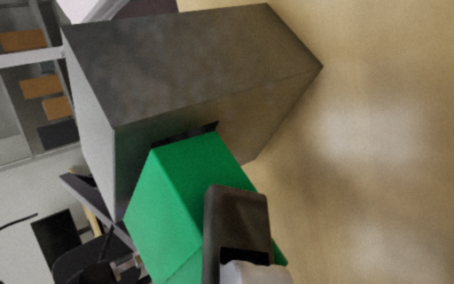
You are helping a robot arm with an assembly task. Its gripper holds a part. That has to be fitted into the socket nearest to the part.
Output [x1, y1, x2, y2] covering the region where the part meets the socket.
[30, 84, 230, 284]
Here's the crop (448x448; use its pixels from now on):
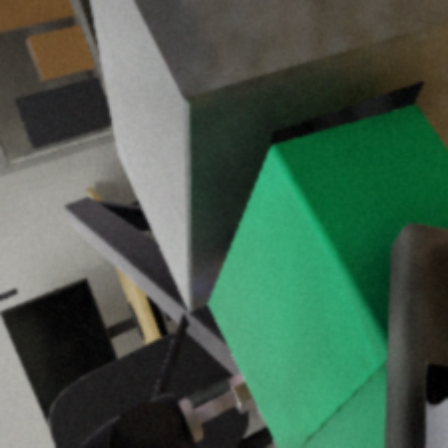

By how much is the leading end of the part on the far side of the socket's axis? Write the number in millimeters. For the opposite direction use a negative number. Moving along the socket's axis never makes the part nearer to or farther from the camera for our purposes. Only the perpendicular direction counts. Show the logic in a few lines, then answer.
Leading end at (303, 212), socket at (327, 185)
Gap along the axis ≈ 6.8 mm
Pushed straight in, it lands at (288, 186)
Its miss has a component of 17.8 px towards the camera
Scale that way ≈ 1.69 px/mm
Offset = 17.8 / 1.69 = 10.5 mm
Final answer: -10.5

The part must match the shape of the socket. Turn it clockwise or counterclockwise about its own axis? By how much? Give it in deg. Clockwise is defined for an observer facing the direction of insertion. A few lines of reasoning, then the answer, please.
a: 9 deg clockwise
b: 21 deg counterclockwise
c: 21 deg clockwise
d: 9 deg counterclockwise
Across its leading end, its midline runs from (233, 238) to (364, 190)
Matched to the socket, that would run from (231, 244) to (367, 185)
So it's rolled about 9° clockwise
Final answer: d

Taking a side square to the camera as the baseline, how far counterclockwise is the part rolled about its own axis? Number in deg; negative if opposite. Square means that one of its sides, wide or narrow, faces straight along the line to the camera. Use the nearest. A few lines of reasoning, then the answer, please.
Across its leading end, its midline runs from (233, 238) to (364, 190)
Square to the camera, that would run from (234, 252) to (368, 175)
So it's rolled about 28° clockwise
Final answer: -28

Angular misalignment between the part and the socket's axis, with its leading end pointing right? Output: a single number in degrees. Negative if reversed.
-1
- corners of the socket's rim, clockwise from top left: (272, 132), (425, 79), (362, 219), (249, 269)
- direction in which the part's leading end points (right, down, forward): [-0.54, -0.77, 0.34]
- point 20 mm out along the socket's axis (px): (370, 260)
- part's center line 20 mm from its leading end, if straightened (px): (349, 297)
